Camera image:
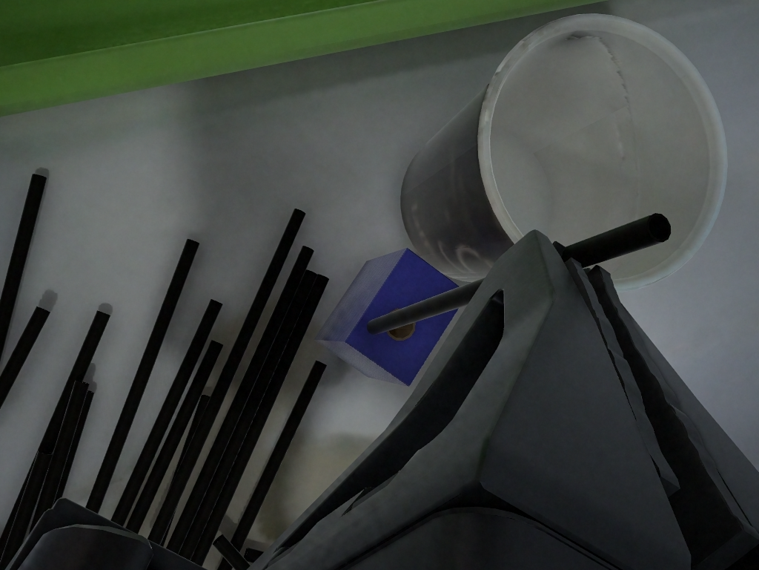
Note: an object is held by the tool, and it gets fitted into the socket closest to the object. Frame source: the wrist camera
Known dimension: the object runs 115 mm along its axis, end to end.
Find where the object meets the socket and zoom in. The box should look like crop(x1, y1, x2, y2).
crop(300, 270, 440, 410)
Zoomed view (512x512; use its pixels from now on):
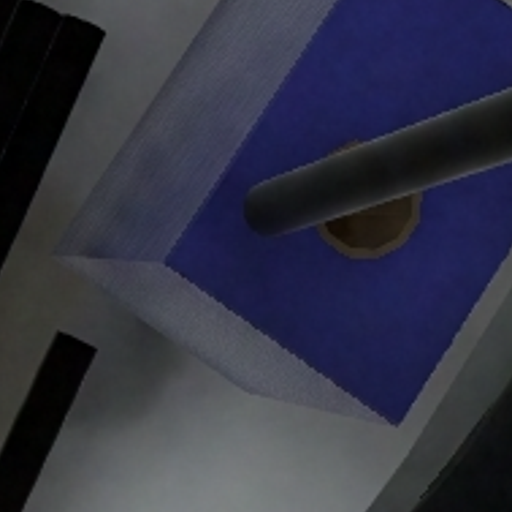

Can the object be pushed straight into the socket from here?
No. Tilt the object's rear end 7 degrees toward the bottom of the picture and 5 degrees nearer to the camera, pivoting on its leading end. Move the object 8 mm further from the camera. Then guide it straight in.

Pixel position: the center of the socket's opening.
[365, 199]

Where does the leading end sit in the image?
[269, 209]

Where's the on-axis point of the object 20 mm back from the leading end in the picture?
[370, 174]

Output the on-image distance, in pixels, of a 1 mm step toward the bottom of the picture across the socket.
13.0

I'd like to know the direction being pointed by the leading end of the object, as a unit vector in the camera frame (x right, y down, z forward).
[-0.36, 0.17, 0.92]

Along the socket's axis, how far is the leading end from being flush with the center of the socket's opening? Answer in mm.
2 mm

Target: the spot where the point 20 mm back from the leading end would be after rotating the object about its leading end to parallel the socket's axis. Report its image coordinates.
[345, 209]

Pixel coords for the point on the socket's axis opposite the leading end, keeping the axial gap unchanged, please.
[375, 199]

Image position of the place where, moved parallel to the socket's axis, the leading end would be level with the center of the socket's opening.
[261, 209]
